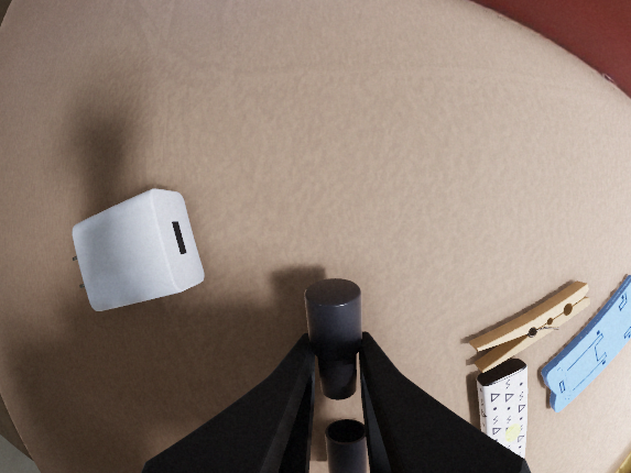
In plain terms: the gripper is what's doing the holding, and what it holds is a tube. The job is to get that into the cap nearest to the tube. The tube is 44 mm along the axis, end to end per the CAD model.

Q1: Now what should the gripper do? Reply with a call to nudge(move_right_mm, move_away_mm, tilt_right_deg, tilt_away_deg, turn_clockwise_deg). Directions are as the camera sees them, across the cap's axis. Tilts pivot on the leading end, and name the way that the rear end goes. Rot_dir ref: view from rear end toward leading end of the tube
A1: nudge(2.1, 1.7, 1, 14, 0)
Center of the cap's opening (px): [346, 430]
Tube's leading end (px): [338, 387]
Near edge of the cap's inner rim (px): [346, 442]
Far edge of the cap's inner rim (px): [345, 420]
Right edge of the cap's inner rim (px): [364, 429]
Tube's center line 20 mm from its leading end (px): [336, 348]
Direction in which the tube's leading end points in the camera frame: [0.04, 0.97, 0.24]
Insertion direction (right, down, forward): [0.04, 1.00, -0.01]
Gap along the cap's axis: 24.9 mm
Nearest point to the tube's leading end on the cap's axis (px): [344, 384]
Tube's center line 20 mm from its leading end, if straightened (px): [336, 341]
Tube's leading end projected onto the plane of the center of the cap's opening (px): [341, 433]
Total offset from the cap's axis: 2.7 mm
